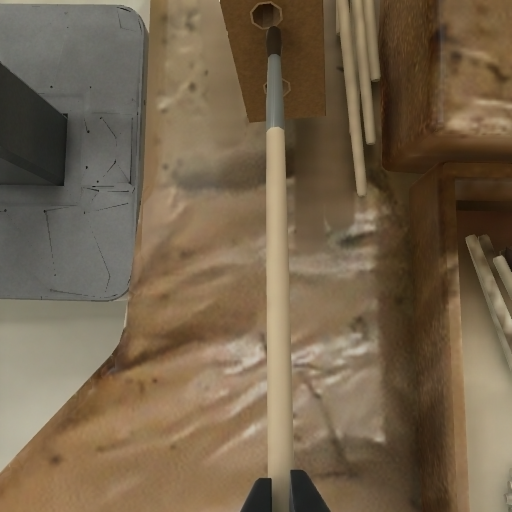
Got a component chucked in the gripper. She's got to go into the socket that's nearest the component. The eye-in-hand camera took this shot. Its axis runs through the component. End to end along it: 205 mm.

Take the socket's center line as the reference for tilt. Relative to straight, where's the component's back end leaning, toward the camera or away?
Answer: It's leaning toward the camera.
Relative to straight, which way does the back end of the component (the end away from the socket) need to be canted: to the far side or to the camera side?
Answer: Far side
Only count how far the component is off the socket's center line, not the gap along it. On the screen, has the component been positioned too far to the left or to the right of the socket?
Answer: It has been positioned too far to the right.
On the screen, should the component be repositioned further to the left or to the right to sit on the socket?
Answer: It should be repositioned further to the left.
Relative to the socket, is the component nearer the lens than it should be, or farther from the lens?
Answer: Farther
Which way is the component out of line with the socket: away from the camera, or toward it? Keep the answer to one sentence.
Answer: It is out of line away from the camera.
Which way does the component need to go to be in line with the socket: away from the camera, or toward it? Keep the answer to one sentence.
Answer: It needs to go toward the camera.
